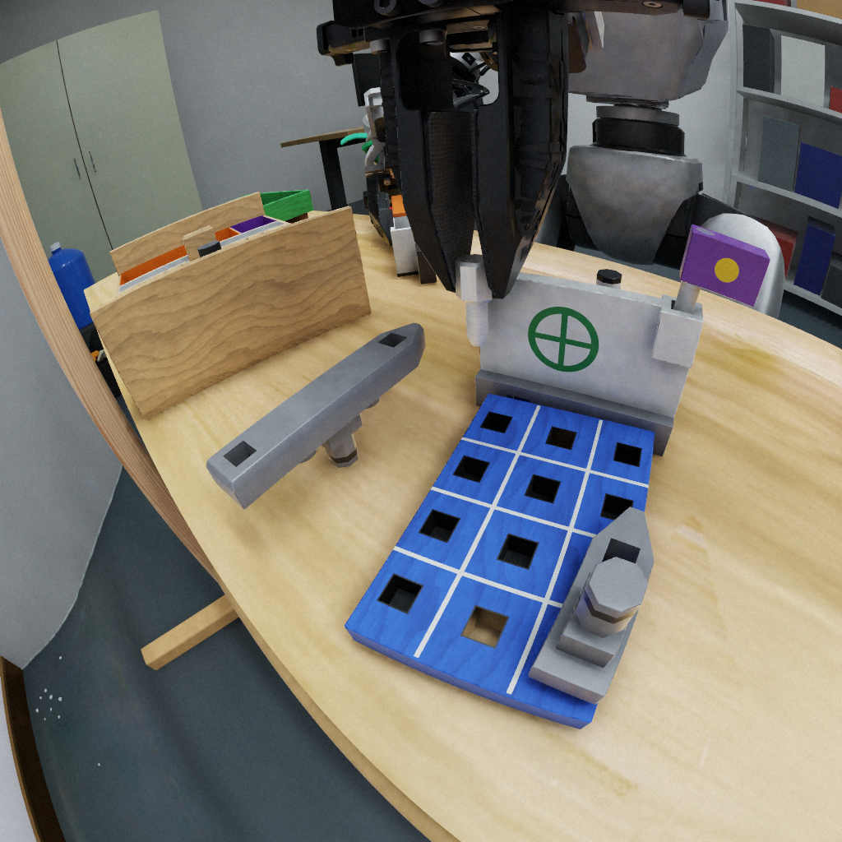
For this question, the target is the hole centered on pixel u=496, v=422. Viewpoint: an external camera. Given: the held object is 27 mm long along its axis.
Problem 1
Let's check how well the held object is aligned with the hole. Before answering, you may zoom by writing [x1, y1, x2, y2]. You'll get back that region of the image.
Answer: [370, 220, 600, 450]
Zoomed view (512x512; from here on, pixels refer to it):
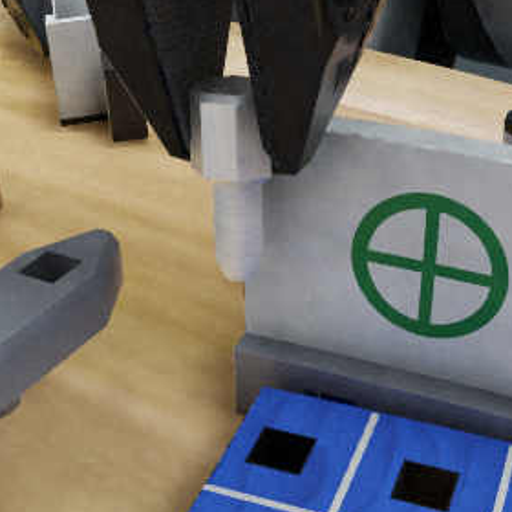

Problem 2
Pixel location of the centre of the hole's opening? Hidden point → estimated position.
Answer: [281, 450]

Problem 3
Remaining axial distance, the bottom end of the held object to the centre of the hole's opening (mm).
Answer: 26 mm

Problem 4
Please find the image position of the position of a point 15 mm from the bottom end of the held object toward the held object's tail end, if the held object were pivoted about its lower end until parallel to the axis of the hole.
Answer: [234, 176]

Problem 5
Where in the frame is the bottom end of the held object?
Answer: [239, 275]

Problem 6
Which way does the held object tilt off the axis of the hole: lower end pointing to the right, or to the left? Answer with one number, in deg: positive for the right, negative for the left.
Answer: -1

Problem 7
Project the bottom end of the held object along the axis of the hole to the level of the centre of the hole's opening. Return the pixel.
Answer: [244, 421]

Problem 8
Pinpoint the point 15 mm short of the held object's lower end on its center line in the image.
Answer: [236, 173]

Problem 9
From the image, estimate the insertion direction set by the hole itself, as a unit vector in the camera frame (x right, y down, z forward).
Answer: [0.11, 0.75, 0.65]

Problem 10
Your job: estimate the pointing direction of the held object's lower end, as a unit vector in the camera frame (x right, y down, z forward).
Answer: [0.08, 0.80, 0.59]

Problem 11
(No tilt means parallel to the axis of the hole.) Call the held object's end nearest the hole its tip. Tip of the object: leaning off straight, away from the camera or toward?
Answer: Toward

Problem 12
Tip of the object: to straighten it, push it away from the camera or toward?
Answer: Away

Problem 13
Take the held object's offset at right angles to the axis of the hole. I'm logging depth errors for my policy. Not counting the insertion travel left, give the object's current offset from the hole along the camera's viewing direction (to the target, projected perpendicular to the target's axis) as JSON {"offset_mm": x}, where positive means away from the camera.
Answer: {"offset_mm": 7}

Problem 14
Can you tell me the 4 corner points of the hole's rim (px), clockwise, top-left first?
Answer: [265, 428], [315, 439], [298, 473], [247, 461]
